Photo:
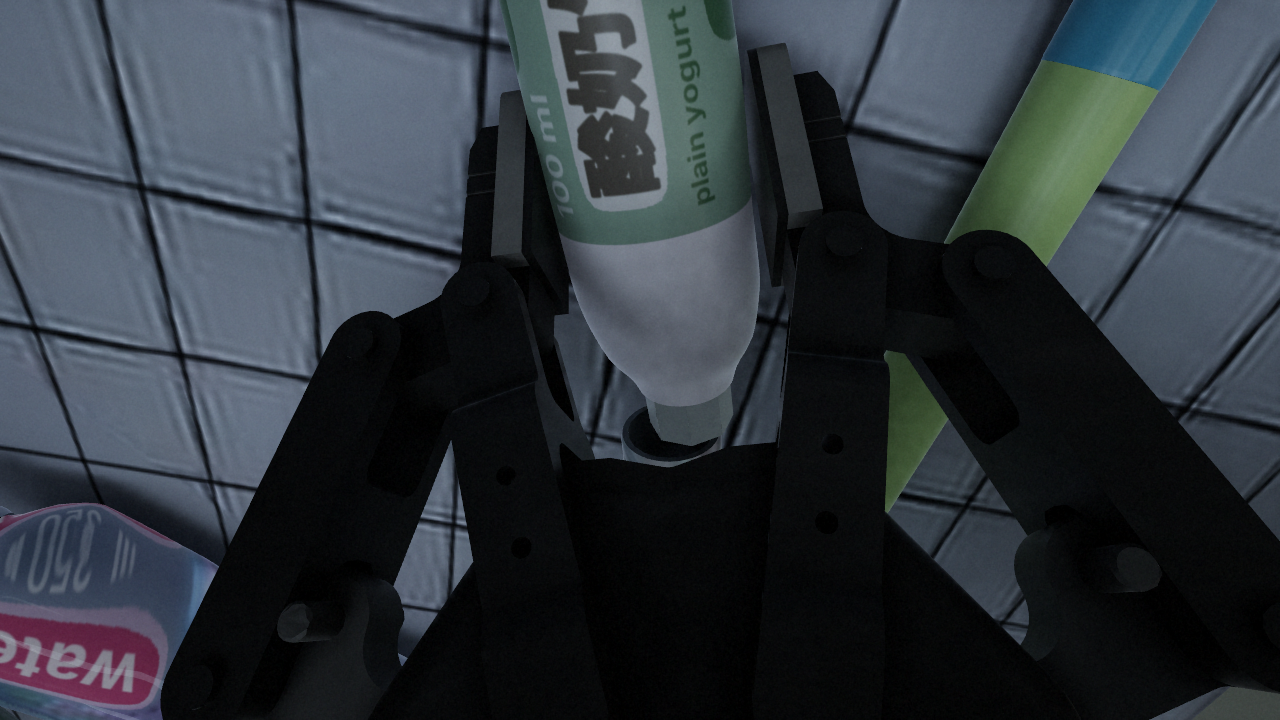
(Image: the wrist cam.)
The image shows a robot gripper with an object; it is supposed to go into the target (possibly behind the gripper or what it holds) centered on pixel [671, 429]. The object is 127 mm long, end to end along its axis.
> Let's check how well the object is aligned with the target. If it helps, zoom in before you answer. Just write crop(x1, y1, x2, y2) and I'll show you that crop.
crop(500, 110, 940, 550)
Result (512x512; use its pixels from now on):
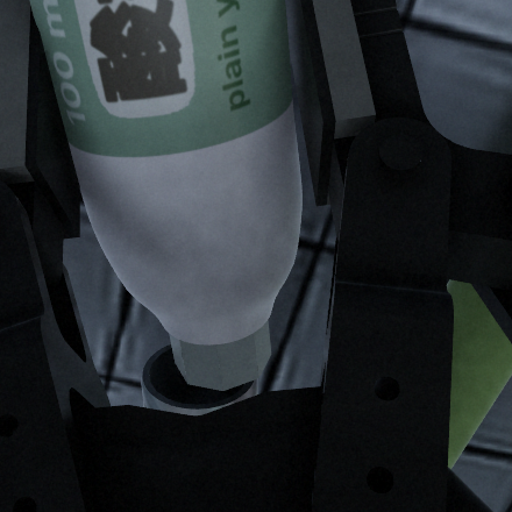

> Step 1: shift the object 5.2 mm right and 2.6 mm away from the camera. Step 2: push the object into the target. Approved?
No. That move goes the wrong way. Swing the object's back end 5° right, pivoting on its leading end. Shift the object 5.2 mm left and 2.6 mm away from the camera. Then guide it straight in.

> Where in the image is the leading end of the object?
(222,359)

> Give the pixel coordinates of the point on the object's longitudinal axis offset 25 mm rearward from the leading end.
(205,256)

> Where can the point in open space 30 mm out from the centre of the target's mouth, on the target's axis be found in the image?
(189,248)

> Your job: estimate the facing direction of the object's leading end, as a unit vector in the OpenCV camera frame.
[0.18, 0.83, 0.54]

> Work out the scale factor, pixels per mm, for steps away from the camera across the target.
2.9

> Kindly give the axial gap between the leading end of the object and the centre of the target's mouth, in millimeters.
5.1

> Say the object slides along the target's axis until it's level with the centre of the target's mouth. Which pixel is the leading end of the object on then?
(223,378)

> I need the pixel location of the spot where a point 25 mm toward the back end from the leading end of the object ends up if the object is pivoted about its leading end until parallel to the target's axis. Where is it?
(217,253)
